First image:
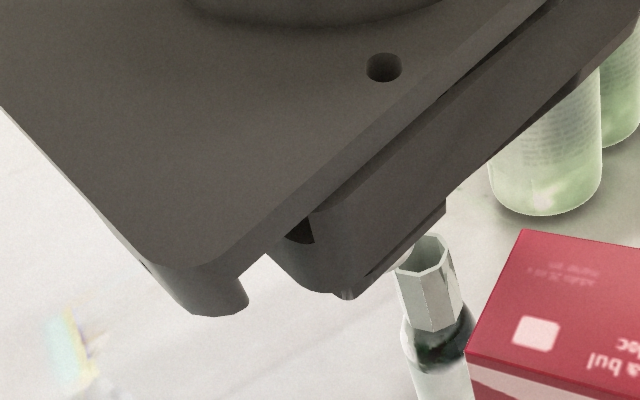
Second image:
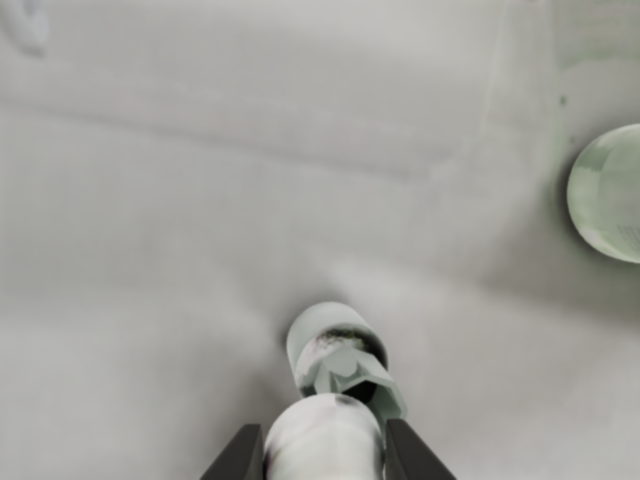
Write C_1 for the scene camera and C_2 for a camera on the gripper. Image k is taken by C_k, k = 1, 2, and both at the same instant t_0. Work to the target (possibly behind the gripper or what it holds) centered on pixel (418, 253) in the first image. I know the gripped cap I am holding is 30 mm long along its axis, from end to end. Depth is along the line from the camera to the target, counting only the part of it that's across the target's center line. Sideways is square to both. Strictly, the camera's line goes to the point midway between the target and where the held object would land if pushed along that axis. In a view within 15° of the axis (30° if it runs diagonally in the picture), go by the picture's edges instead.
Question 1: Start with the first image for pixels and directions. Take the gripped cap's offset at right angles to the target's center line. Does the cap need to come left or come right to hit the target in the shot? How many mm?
Right, 9.2 mm
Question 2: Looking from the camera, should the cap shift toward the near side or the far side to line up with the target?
Far side
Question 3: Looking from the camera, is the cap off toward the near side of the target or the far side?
Near side
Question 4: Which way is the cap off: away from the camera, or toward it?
toward
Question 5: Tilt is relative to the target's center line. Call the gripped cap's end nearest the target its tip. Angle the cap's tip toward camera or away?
toward
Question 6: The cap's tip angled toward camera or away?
away
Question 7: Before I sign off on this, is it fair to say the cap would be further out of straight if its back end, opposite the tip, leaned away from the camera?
No
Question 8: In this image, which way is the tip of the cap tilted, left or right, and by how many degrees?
Right, 2 degrees
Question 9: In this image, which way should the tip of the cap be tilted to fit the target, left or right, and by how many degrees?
Left, 2 degrees
